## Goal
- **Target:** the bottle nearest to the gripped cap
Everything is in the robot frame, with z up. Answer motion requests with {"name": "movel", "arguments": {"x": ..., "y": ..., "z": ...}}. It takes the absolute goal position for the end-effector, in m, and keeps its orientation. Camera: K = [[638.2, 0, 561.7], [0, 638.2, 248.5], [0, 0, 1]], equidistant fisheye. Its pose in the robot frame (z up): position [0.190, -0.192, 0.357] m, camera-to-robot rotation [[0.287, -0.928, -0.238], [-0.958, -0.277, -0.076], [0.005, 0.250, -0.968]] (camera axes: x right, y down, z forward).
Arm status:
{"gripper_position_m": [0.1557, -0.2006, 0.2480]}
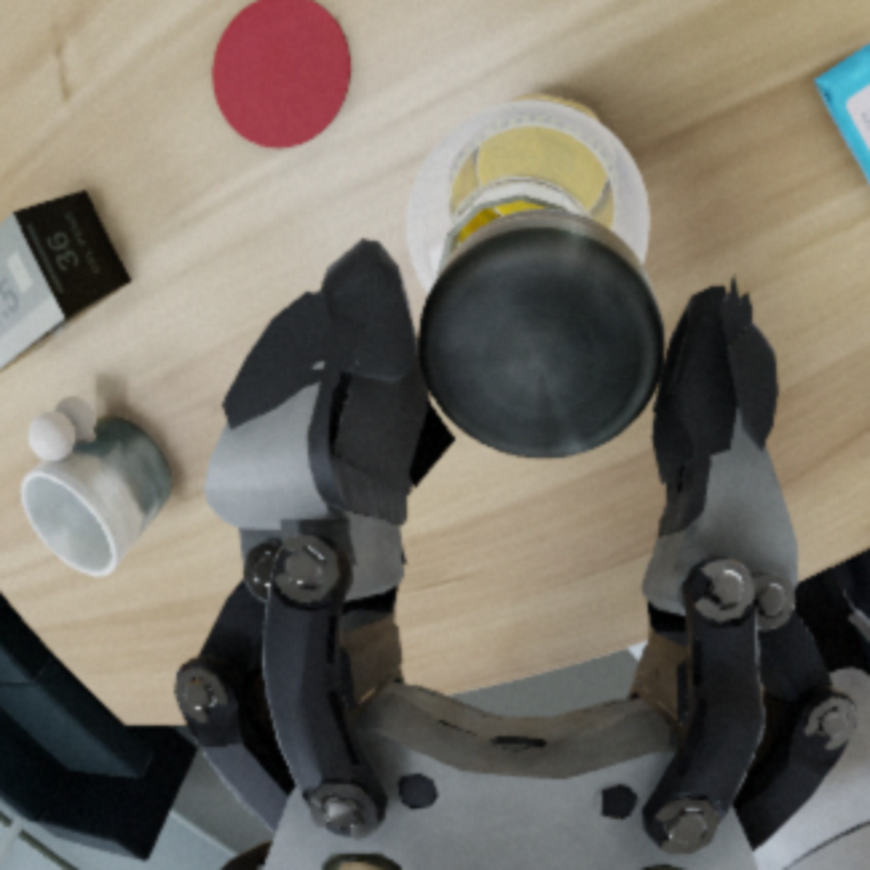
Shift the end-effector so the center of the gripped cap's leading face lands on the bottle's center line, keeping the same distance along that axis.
{"name": "movel", "arguments": {"x": 0.1563, "y": -0.1945, "z": 0.2480}}

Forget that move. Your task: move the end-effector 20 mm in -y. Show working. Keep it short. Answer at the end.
Now at [0.1557, -0.2006, 0.2480]
Move by [0.0000, -0.0200, 0.0000]
x: 0.1557 + 0.0000 = 0.1557
y: -0.2006 - 0.0200 = -0.2206
z: 0.2480 + 0.0000 = 0.2480
Answer: {"name": "movel", "arguments": {"x": 0.1557, "y": -0.2206, "z": 0.2480}}
